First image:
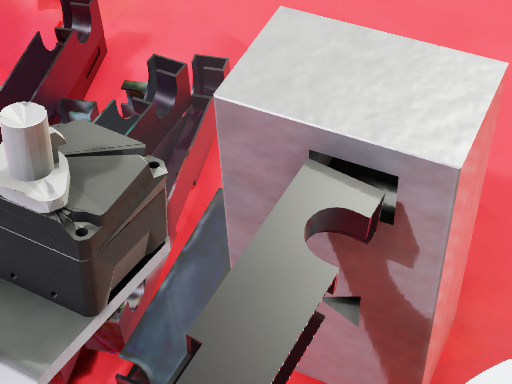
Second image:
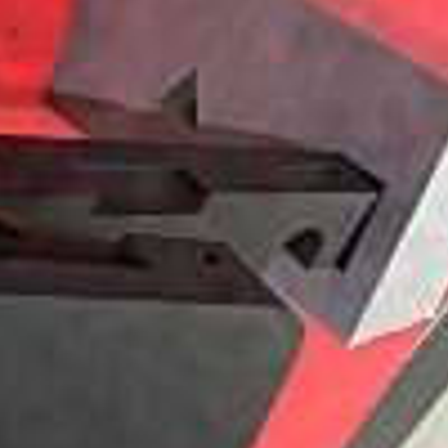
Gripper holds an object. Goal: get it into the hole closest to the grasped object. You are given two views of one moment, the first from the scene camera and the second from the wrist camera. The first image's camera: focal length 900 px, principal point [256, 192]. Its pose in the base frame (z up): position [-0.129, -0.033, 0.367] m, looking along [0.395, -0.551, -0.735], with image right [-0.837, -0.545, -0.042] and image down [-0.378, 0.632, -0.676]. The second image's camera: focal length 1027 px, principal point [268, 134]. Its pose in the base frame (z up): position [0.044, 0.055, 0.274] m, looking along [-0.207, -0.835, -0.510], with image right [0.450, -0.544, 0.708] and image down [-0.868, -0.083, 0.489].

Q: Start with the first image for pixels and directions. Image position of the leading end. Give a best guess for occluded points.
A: [342, 194]
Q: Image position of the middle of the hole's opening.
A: [351, 187]
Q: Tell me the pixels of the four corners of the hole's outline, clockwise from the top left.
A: [309, 149], [398, 176], [393, 225], [308, 198]
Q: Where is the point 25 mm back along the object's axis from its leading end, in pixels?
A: [310, 246]
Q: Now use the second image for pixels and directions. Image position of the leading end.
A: [330, 208]
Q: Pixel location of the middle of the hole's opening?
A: [334, 208]
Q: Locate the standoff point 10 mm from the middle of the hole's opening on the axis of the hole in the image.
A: [316, 211]
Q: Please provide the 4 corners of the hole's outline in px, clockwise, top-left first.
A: [325, 143], [386, 184], [343, 273], [286, 230]
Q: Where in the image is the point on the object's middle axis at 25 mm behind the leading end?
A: [282, 210]
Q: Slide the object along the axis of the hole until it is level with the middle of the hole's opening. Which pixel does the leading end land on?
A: [339, 207]
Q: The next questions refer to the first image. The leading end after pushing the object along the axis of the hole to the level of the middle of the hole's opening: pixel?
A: [348, 184]
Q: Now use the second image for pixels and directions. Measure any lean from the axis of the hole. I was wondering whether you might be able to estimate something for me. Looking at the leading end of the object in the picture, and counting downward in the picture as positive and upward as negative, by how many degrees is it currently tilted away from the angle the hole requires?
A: +3.8°
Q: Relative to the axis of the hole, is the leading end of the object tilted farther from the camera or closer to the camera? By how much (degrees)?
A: 0.8° farther
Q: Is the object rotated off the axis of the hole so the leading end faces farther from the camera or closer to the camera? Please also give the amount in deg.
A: 0.8° farther
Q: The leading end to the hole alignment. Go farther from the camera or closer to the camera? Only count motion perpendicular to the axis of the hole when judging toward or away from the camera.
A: farther
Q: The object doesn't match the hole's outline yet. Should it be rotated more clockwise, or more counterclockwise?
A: It should be rotated more counterclockwise.
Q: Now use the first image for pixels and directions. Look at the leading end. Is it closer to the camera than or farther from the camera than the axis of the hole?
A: closer
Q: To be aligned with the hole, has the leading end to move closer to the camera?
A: no
